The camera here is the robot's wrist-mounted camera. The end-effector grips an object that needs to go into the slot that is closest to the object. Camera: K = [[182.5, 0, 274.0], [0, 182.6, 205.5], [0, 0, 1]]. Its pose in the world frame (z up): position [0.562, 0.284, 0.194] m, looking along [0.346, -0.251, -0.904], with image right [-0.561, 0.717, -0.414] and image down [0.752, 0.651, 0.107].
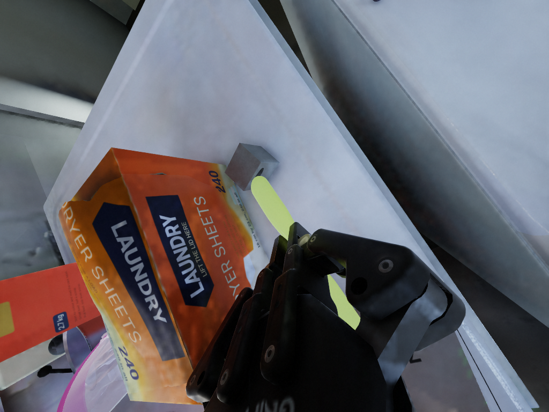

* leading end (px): [254, 178]
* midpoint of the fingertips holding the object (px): [293, 237]
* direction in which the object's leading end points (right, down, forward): [-0.52, -0.80, 0.31]
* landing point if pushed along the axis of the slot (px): [253, 177]
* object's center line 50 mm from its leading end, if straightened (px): [290, 212]

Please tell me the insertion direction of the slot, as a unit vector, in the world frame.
[-0.03, -1.00, 0.00]

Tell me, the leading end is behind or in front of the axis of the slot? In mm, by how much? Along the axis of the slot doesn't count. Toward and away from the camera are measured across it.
Hard to tell from this view: somewhere between 11 mm in front and 0 mm. I'd look again from closer, or from another side.

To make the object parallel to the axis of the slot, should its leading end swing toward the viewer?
yes

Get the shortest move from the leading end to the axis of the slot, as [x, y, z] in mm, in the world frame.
[-1.0, 0.0, -7.6]

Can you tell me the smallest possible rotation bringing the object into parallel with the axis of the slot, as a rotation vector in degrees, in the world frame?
[-9, 0, 10]

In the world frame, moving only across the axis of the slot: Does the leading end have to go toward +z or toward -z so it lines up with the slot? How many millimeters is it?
-z, 8 mm
